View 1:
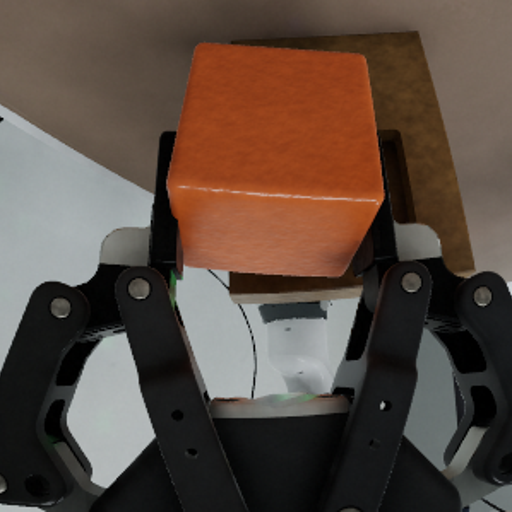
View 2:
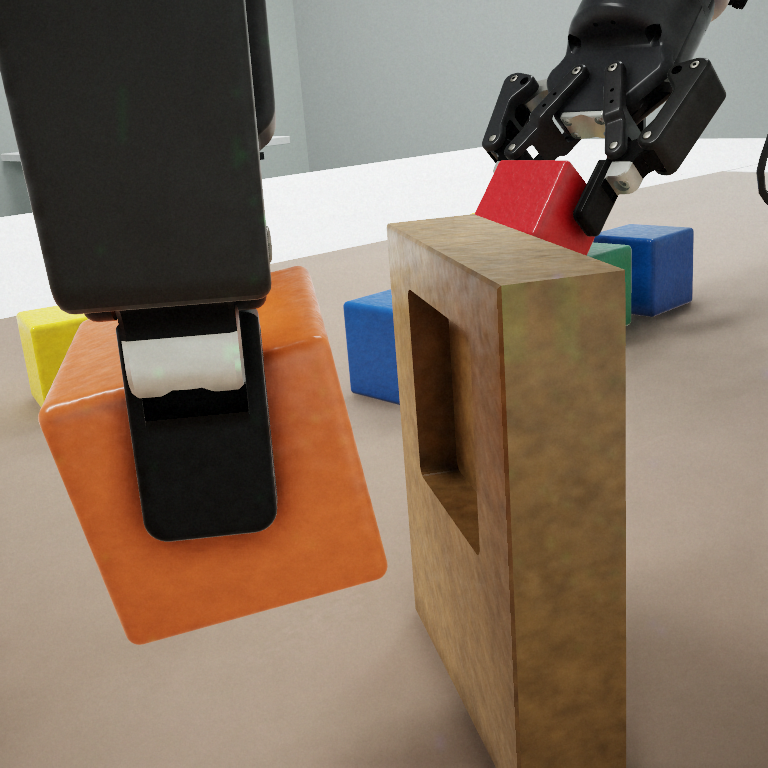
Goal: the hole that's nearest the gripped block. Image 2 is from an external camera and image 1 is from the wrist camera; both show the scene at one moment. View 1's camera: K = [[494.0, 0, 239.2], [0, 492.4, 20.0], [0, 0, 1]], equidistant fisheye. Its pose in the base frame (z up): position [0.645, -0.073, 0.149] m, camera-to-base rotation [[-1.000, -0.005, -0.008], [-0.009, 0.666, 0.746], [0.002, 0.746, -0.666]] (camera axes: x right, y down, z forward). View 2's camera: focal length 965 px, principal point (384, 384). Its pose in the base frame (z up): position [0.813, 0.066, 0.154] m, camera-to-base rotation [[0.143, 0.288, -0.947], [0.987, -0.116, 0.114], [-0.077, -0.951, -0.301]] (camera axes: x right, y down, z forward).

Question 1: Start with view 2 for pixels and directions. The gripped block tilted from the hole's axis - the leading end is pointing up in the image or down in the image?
up
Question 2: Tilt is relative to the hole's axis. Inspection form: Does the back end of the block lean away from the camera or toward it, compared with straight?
The back end leans 8° away from the camera.
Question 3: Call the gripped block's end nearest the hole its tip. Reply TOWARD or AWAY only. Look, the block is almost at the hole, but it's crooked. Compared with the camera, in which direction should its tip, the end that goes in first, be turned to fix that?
AWAY
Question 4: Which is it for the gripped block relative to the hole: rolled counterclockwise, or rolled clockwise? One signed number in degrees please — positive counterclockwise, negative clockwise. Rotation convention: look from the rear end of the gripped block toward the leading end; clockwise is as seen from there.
-5
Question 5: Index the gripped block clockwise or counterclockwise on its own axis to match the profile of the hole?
counterclockwise
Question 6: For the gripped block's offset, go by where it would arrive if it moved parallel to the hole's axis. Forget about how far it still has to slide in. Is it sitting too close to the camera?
Yes
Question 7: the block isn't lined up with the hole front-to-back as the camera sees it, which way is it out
forward, toward the camera
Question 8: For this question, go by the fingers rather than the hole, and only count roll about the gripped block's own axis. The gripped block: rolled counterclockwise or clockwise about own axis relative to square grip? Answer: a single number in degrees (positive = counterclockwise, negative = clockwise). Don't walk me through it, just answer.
-5
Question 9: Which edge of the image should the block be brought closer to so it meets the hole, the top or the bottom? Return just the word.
bottom
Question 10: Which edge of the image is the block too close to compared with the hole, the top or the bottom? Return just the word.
top
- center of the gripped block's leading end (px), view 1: (266, 206)
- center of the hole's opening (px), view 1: (346, 189)
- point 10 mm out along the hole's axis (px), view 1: (350, 179)
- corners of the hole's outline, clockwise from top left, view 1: (278, 136), (399, 128), (420, 245), (283, 257)
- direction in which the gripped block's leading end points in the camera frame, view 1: [-0.03, 0.77, 0.63]
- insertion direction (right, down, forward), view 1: [0.07, 0.66, 0.74]
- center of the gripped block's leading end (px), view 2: (346, 409)
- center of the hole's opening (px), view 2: (441, 413)
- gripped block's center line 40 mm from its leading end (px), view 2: (146, 463)
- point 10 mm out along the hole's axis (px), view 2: (399, 420)
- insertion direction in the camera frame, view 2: [0.97, -0.14, 0.19]
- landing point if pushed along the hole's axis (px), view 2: (479, 390)
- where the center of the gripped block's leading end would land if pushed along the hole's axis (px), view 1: (268, 231)
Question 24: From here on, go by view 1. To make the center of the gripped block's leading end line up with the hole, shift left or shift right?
right
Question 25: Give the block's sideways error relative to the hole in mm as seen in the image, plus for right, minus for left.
-27.0 mm
